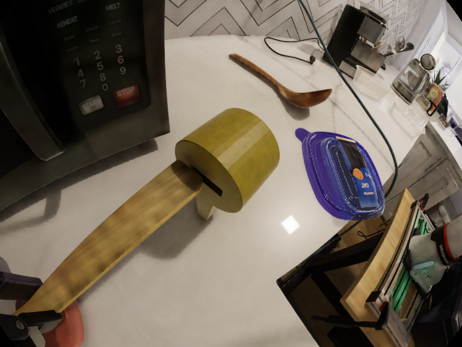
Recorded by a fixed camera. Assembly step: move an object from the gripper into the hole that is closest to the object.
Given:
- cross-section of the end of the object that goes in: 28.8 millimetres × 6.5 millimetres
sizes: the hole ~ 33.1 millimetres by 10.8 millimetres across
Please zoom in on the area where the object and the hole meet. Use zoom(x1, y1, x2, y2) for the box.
zoom(70, 100, 250, 280)
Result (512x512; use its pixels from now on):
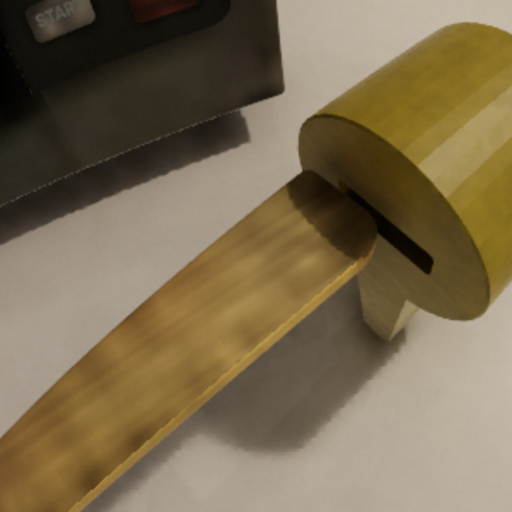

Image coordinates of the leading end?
[352, 203]

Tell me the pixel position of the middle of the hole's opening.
[383, 227]

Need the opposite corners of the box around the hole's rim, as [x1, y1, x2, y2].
[338, 177, 434, 276]

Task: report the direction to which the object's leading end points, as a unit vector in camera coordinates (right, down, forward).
[0.64, -0.56, 0.52]

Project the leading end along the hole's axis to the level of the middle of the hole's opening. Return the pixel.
[360, 196]

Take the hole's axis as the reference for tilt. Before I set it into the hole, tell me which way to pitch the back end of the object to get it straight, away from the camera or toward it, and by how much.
Away from the camera by 2°

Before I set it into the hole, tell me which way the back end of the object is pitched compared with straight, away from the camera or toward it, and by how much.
Toward the camera by 2°

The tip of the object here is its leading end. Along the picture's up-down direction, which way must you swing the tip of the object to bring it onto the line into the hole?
Upward

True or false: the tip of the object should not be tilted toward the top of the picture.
False
